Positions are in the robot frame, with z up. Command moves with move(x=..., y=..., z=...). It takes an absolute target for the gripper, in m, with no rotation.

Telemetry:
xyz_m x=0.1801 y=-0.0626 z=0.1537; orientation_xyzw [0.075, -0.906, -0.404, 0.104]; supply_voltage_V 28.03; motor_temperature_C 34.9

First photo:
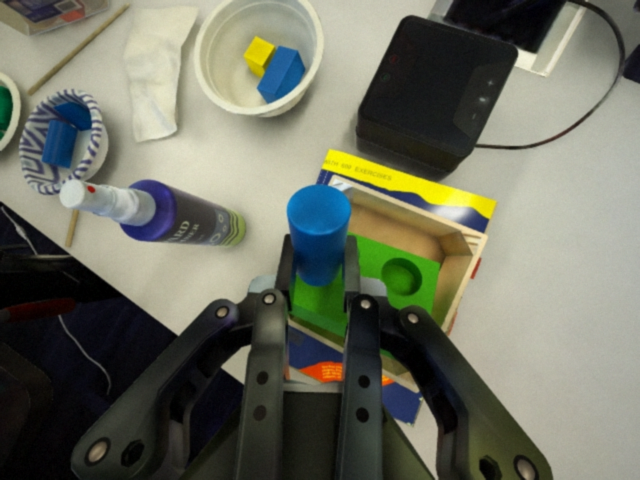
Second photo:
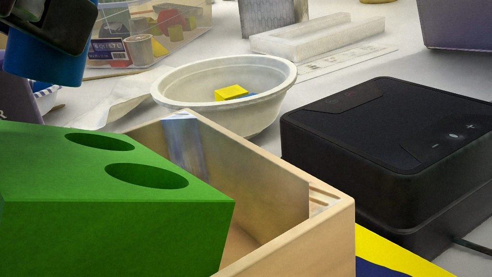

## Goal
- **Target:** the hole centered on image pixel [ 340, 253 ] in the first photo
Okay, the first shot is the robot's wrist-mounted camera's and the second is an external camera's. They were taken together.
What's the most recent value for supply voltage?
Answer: 28.03 V
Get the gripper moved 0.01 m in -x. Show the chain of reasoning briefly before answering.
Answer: Now at x=0.1801 y=-0.0626 z=0.1537
Move by x=-0.0100 y=0.0000 z=0.0000
x: 0.1801 - 0.0100 = 0.1701
y: -0.0626 + 0.0000 = -0.0626
z: 0.1537 + 0.0000 = 0.1537
Final answer: move(x=0.1701, y=-0.0626, z=0.1537)
